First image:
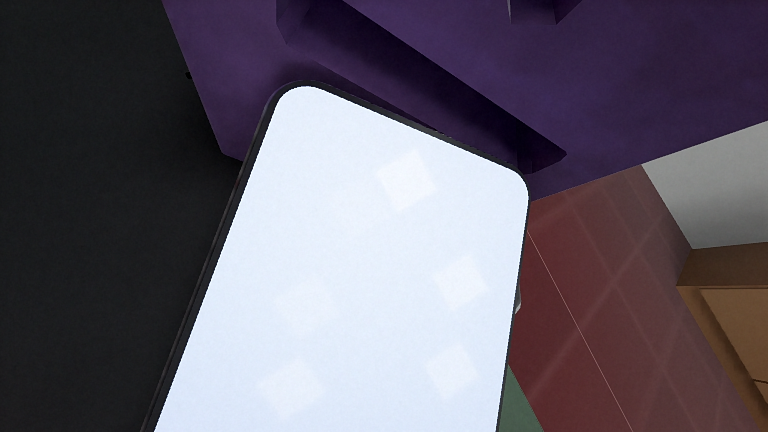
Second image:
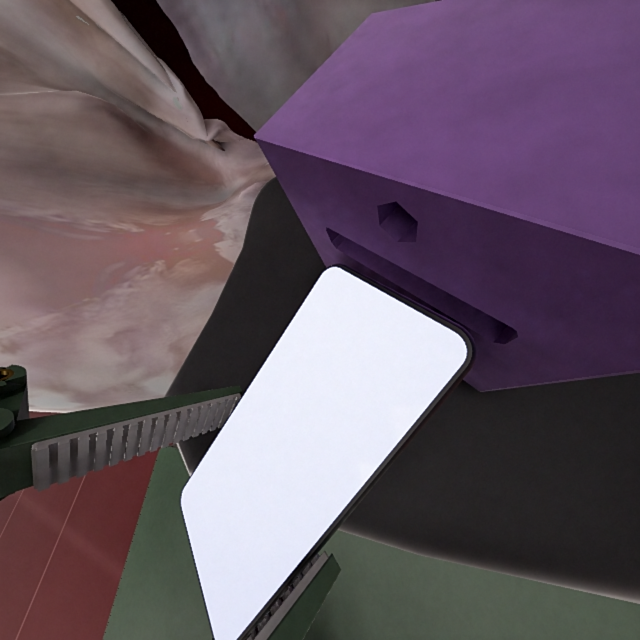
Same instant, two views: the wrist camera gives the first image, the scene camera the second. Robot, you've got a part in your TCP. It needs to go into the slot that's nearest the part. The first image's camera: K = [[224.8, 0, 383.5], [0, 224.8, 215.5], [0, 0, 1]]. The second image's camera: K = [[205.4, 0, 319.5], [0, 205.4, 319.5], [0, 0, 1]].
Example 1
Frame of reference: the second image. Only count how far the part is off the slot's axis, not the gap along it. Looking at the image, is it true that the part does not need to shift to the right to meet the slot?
Yes
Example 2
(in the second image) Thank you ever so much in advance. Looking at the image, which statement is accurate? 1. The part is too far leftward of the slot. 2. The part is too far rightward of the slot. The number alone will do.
2
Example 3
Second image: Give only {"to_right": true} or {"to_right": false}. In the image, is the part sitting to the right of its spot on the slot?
{"to_right": true}
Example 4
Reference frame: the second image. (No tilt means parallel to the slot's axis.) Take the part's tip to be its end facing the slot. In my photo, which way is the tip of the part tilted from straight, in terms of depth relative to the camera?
Toward the camera
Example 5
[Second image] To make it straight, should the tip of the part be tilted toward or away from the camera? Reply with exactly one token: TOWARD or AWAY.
AWAY
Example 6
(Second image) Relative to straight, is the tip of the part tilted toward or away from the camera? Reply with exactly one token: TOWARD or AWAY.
TOWARD
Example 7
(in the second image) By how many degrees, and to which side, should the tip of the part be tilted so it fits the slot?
7.2° to the right
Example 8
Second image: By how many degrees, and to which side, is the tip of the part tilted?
7.2° to the left
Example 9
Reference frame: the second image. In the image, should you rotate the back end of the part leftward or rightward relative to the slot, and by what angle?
Leftward, 7.2°
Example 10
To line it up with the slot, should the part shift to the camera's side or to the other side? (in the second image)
the camera's side
